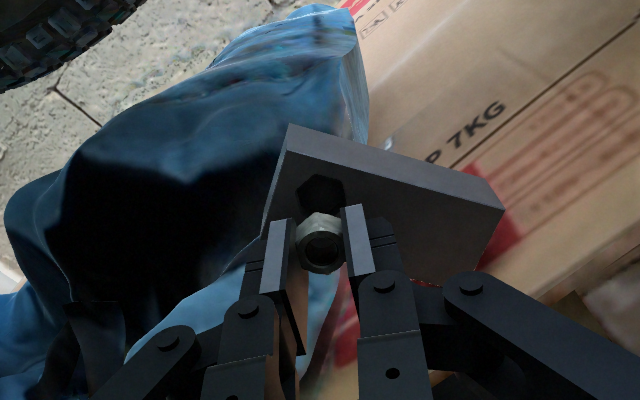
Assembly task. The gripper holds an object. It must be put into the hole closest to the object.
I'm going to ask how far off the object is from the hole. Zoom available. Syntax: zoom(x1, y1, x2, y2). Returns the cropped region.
zoom(240, 110, 390, 260)
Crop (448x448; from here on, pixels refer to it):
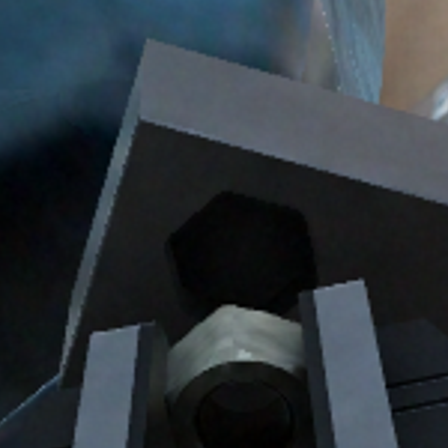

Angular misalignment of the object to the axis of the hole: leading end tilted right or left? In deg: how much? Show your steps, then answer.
Leading end at (244, 372)
10 mm back along its center line: (244, 421)
If it were straight, that would be at (245, 425)
The difference has a component of 0.8 px left
At about 10.21 px/mm, that's 0.8 / 10.21 = 0.1 mm
Its rear end leans asin(0.1 / 10) = 1° that way, so its leading end points right
Answer: right, 1°

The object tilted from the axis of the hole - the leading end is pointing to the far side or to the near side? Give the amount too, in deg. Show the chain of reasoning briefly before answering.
If it were straight, the object would be seen about 31° from end-on
It's seen about 28° from end-on
Its rear end leans 31 - 28 = 3° to the near side, so its leading end points to the far side
Answer: far side, 3°

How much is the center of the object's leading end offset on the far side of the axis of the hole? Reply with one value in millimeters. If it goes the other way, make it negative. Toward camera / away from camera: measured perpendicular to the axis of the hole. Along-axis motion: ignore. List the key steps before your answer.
Leading end at (244, 372), hole at (241, 264)
Gap along the axis ≈ 28.5 mm
Pushed straight in, it lands at (239, 249)
Its miss has a component of 14.1 px to the near side
Scale that way ≈ 7.47 px/mm
Offset = 14.1 / 7.47 = 1.9 mm
Answer: -1.9
